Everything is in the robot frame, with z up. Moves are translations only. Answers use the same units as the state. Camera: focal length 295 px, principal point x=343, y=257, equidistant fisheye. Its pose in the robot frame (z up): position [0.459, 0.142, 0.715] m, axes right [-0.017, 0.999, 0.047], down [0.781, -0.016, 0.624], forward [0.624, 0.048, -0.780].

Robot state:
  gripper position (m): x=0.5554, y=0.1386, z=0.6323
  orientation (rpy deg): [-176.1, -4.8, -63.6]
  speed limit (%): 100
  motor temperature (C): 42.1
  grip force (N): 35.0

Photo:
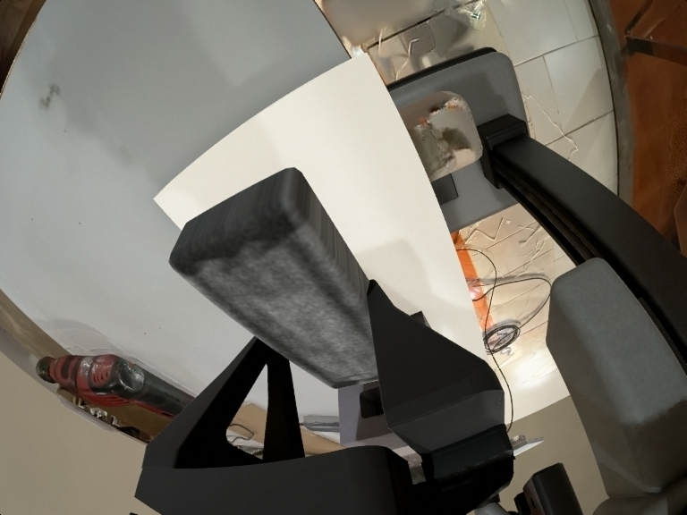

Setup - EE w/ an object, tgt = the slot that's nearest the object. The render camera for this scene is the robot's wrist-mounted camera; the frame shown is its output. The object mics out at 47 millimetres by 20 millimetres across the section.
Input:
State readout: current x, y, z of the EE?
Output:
x=0.5554, y=0.1386, z=0.6323
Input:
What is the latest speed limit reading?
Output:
100%
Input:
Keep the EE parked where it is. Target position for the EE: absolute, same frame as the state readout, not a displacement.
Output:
x=0.5554, y=0.1386, z=0.6323
